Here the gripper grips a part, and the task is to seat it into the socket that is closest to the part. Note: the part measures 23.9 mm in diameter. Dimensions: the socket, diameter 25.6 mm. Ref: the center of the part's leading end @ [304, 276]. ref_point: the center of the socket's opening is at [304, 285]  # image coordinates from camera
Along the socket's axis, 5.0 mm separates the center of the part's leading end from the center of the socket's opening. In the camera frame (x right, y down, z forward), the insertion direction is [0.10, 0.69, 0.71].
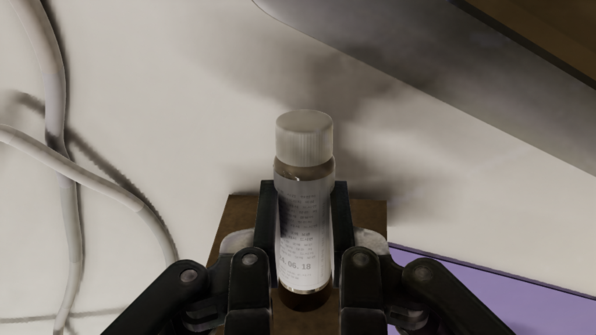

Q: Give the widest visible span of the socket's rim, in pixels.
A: 56 px

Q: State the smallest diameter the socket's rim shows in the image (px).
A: 50 px

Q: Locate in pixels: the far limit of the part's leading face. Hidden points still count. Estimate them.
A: [300, 258]

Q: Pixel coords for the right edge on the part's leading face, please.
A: [329, 274]

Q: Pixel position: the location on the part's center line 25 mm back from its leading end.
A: [304, 233]

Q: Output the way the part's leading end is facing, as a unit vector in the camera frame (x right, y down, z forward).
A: [0.01, 0.86, 0.51]

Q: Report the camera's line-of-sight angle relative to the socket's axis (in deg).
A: 29°

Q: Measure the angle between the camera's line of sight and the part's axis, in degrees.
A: 45°

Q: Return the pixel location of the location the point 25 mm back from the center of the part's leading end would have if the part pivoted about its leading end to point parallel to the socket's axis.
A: [298, 245]

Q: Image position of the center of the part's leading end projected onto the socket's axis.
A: [303, 280]

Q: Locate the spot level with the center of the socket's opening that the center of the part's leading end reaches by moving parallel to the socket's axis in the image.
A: [305, 281]

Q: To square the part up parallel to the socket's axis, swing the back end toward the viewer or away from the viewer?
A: toward

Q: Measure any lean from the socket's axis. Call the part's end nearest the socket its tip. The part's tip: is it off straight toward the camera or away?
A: Toward, by 14°.

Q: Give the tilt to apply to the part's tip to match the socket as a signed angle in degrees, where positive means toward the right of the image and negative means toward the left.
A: +7°

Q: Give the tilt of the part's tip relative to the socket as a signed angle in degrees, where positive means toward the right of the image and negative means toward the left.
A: -7°

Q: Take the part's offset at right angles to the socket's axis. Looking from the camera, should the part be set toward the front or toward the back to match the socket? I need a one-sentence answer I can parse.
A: It should be set toward the front.
